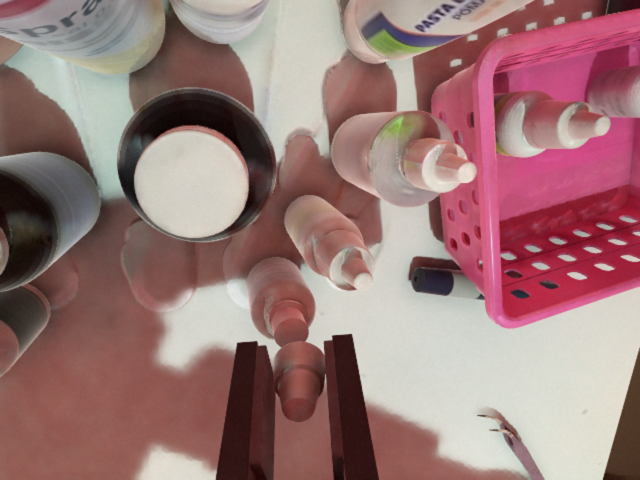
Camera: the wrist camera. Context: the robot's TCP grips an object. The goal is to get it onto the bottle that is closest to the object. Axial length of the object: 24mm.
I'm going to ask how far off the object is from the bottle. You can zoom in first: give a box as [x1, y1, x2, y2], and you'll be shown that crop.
[220, 280, 380, 440]
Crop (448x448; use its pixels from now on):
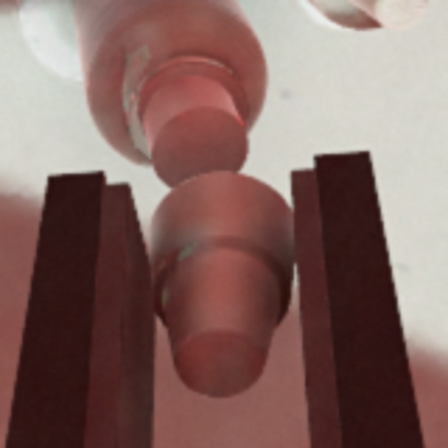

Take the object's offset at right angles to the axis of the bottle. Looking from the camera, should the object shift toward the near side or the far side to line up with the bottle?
Near side

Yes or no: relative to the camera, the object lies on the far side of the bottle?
Yes
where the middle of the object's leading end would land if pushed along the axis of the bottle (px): (202, 169)
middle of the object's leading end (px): (223, 233)

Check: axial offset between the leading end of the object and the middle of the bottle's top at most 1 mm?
no
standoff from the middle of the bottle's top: 16 mm
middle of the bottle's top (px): (200, 151)
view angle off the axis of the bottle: 32°

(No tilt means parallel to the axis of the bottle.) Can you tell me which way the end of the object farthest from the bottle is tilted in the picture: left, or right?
Left
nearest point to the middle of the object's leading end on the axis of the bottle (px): (221, 215)
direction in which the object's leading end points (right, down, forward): [-0.03, -0.31, 0.95]
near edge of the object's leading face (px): (203, 171)
